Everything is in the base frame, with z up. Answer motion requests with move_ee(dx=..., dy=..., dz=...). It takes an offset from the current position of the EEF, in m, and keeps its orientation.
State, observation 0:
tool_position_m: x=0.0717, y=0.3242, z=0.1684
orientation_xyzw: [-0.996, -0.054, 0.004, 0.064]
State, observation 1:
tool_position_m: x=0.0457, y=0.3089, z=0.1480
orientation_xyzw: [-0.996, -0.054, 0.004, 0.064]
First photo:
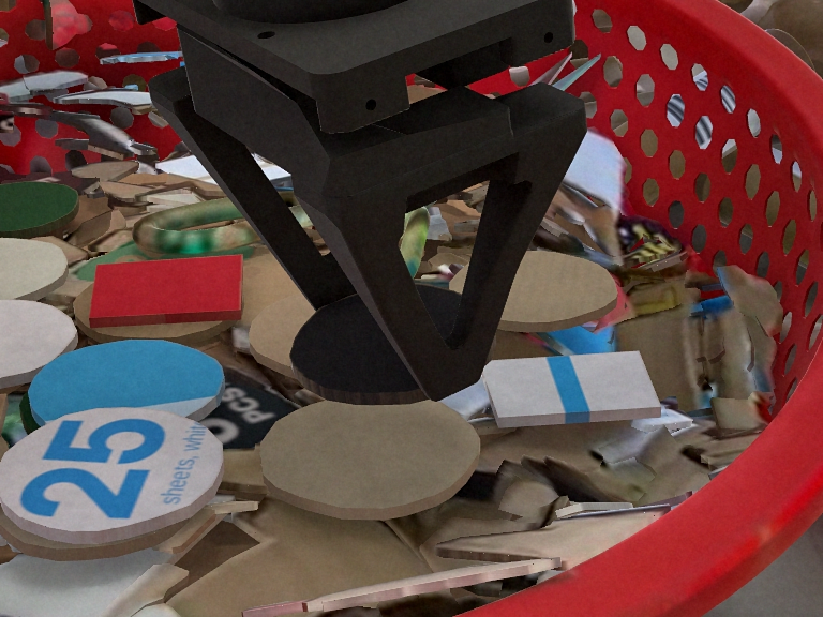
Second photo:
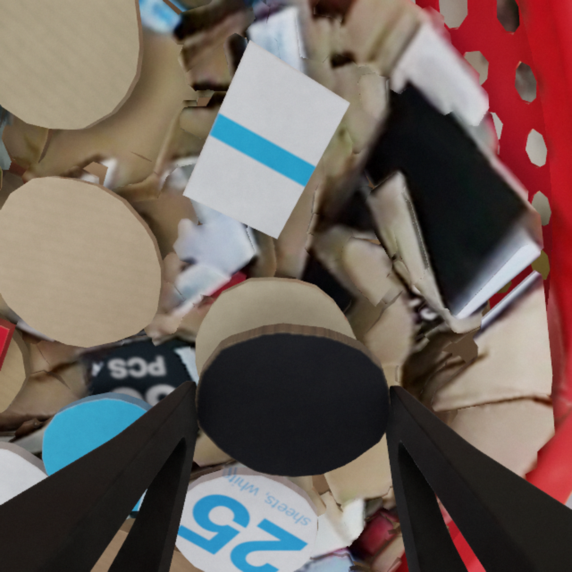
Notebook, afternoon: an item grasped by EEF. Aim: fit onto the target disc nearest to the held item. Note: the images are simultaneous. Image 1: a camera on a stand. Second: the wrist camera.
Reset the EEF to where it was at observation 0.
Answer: move_ee(dx=0.0260, dy=0.0153, dz=0.0204)
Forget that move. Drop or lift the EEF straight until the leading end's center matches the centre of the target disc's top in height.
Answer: move_ee(dx=0.0000, dy=0.0000, dz=-0.0319)
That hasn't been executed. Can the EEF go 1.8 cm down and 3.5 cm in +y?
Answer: move_ee(dx=0.0000, dy=0.0350, dz=-0.0180)
